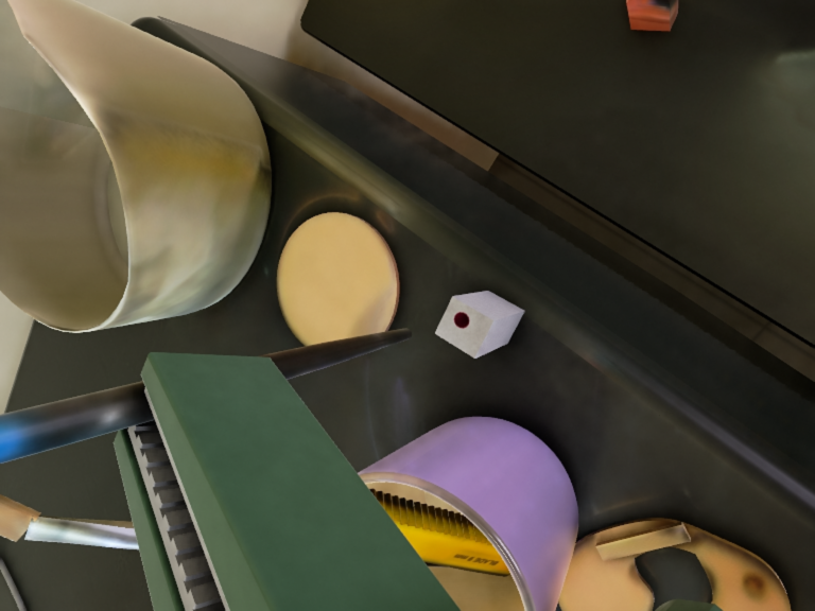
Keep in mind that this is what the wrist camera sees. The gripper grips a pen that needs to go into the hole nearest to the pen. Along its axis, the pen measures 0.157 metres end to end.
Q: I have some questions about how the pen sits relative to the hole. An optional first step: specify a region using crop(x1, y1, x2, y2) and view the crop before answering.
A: crop(360, 240, 510, 390)
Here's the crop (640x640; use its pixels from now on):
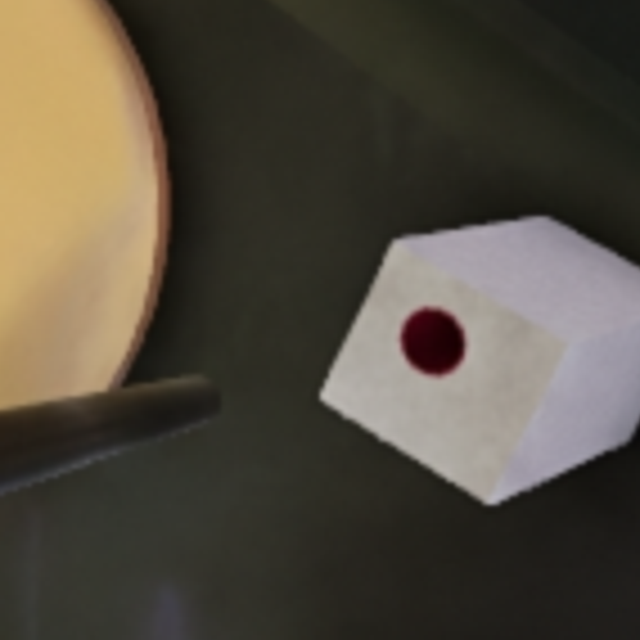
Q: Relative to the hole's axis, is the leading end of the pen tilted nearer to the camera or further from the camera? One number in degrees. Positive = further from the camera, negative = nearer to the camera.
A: 0
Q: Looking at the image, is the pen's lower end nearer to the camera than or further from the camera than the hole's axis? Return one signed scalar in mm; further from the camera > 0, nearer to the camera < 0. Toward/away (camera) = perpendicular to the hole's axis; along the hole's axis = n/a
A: +6.4
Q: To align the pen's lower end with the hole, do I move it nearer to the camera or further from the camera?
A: Nearer
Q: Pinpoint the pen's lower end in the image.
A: [205, 397]
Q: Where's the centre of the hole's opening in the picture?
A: [433, 341]
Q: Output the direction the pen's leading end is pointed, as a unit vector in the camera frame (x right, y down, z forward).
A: [0.47, -0.07, 0.88]
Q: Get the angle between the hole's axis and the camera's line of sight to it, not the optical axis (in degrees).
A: 23
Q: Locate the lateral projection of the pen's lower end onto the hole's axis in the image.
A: [273, 384]
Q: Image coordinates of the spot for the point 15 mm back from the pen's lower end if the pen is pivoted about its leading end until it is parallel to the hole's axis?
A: [111, 422]
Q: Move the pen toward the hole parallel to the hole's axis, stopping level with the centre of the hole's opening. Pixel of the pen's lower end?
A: [371, 353]
